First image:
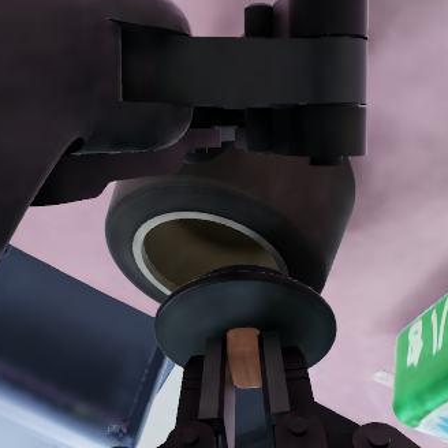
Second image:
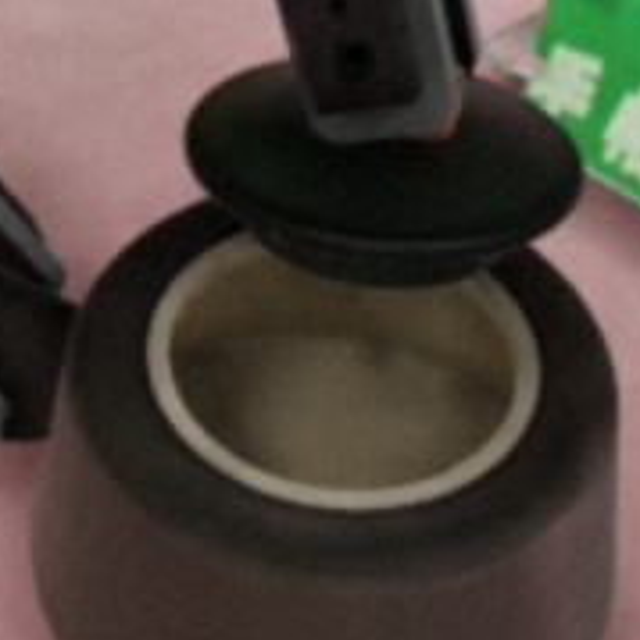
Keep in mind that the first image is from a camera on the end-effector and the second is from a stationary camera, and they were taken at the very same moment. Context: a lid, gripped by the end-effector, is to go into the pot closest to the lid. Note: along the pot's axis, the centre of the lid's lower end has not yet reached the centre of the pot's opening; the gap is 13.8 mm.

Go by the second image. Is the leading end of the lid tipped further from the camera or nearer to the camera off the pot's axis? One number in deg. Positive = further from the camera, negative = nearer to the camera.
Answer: -13
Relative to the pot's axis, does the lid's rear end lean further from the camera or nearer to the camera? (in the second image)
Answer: Further
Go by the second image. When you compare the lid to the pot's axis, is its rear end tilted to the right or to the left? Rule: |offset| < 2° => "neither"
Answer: neither
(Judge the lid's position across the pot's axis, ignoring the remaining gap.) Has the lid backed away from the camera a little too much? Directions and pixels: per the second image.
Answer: Yes
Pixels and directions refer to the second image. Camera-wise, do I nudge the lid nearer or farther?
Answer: nearer
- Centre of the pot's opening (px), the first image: (209, 267)
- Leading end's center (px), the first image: (244, 303)
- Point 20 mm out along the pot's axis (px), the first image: (194, 312)
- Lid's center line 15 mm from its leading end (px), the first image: (244, 340)
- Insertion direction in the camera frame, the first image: [0.23, -0.67, 0.70]
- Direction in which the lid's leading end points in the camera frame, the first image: [0.02, -0.65, 0.76]
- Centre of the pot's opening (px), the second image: (342, 351)
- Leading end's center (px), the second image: (374, 215)
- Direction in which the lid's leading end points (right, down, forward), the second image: [-0.06, 0.84, 0.54]
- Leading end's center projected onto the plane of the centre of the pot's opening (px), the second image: (366, 277)
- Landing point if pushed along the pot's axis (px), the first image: (253, 272)
